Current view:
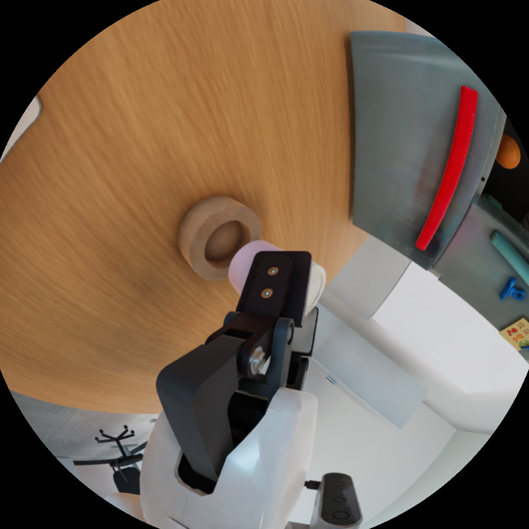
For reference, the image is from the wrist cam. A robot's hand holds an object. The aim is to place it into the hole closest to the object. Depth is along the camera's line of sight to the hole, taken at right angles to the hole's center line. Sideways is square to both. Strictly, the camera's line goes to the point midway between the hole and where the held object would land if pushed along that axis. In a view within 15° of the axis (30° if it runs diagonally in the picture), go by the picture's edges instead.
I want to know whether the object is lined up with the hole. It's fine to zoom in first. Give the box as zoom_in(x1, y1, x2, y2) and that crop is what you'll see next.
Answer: zoom_in(190, 180, 300, 290)
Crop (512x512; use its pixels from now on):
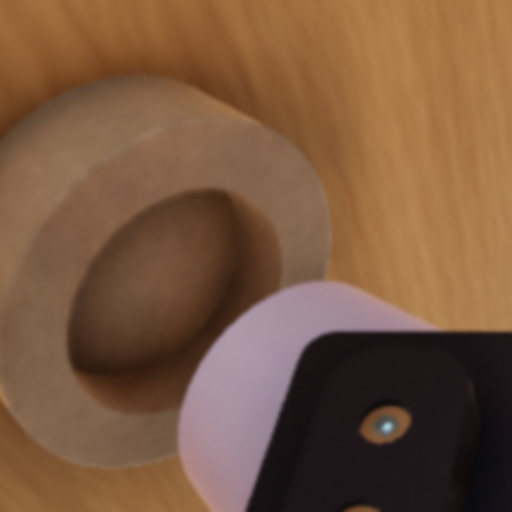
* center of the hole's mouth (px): [180, 306]
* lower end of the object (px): [291, 400]
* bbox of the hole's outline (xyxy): [66, 188, 281, 414]
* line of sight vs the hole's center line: 45 degrees
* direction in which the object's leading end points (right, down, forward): [-0.61, -0.48, 0.63]
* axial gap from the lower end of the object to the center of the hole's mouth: 32.4 mm
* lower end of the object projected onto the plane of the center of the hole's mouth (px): [188, 311]
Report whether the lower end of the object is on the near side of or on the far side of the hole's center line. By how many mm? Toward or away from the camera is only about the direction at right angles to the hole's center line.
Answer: far side, 2.4 mm
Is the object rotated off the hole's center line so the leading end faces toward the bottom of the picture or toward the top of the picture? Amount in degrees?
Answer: 0 degrees
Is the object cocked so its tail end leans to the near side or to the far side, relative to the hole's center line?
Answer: near side
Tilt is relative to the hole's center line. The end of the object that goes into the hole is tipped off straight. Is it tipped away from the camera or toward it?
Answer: away
